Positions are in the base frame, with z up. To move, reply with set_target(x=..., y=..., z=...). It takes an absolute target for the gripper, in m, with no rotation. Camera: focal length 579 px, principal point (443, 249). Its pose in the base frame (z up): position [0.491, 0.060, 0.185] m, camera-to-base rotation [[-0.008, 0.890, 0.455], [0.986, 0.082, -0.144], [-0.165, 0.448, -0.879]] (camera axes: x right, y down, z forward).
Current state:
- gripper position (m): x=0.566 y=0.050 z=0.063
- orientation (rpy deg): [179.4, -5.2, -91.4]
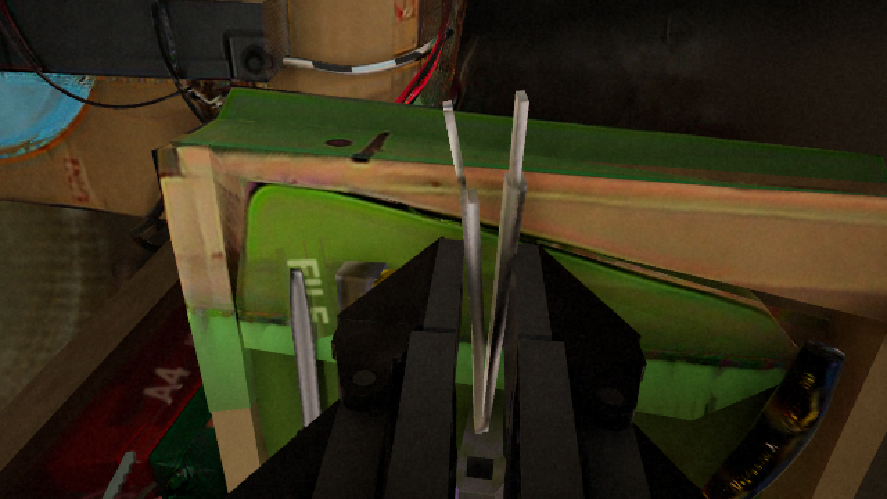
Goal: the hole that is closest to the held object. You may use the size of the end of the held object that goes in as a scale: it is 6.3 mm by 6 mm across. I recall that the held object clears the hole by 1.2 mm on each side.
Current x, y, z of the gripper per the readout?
x=0.566 y=0.050 z=0.063
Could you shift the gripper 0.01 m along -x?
set_target(x=0.556, y=0.050, z=0.063)
